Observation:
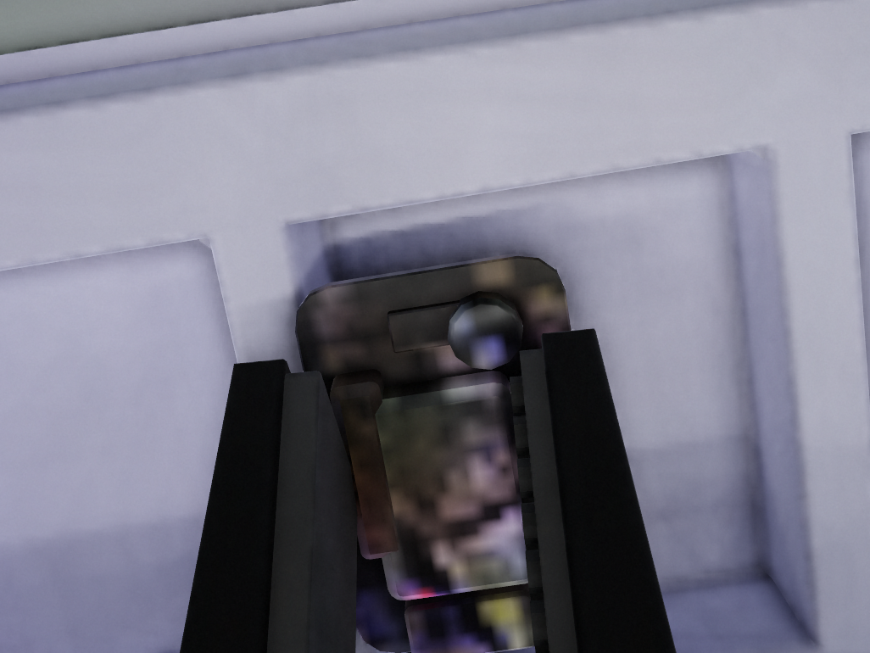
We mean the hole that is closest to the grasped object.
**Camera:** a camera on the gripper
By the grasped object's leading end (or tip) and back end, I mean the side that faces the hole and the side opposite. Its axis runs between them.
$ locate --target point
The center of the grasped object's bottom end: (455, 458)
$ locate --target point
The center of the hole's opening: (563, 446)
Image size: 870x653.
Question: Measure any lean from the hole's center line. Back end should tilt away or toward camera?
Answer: away
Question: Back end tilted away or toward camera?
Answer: toward
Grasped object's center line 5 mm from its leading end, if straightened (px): (456, 481)
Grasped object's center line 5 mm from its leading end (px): (455, 479)
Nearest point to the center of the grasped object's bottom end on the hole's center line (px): (565, 457)
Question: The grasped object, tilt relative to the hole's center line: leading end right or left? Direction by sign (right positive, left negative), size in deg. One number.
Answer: 0
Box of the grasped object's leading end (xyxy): [288, 246, 613, 652]
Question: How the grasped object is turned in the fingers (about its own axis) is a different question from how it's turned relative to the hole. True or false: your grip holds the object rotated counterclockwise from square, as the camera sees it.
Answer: True
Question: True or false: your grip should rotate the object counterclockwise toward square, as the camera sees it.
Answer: False
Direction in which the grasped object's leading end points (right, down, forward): [0.03, -0.23, 0.97]
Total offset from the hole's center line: 11.0 mm
